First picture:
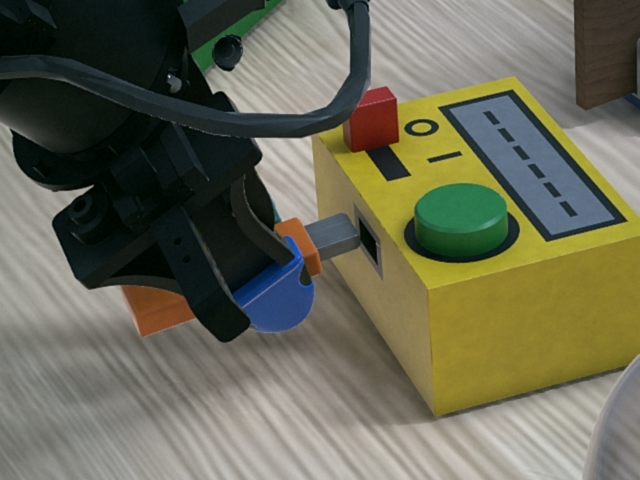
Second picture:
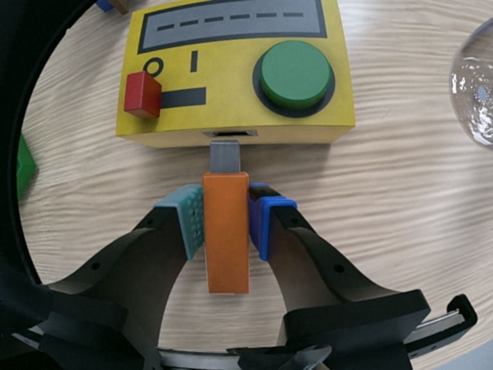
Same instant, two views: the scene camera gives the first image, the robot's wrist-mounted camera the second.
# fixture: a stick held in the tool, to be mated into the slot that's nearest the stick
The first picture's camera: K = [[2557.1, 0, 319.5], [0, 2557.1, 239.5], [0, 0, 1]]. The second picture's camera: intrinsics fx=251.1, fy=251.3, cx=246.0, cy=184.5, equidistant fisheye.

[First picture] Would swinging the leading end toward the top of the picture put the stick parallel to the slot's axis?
No
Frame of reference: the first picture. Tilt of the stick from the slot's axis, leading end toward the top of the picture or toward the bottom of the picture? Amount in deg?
6° up
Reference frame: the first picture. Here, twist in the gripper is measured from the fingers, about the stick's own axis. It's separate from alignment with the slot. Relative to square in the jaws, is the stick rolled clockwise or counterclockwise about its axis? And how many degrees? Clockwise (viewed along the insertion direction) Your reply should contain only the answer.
2° counterclockwise
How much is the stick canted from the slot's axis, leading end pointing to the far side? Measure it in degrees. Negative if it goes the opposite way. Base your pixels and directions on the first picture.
-5
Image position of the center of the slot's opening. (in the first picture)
(368, 241)
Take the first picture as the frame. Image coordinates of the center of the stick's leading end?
(353, 228)
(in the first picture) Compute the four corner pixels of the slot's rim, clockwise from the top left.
(359, 218), (375, 242), (377, 263), (360, 240)
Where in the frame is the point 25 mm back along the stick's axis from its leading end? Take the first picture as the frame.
(276, 256)
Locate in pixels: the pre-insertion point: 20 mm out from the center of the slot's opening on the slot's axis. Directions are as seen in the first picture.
(305, 256)
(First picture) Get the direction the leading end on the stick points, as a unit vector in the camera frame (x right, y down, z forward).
[0.93, -0.33, 0.16]
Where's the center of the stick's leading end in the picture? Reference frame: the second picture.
(224, 140)
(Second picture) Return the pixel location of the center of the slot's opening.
(231, 134)
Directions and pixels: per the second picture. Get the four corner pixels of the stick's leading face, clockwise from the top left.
(209, 140), (239, 139), (239, 140), (211, 141)
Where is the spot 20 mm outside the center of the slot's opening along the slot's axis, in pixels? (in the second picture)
(231, 178)
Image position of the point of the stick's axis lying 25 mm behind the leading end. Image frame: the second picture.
(225, 197)
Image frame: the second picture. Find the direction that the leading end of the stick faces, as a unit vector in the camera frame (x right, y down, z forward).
[-0.01, -0.99, -0.14]
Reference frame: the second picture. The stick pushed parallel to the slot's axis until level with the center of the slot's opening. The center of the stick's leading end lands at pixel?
(224, 132)
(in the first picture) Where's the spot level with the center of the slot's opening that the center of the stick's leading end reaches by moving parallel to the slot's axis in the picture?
(365, 226)
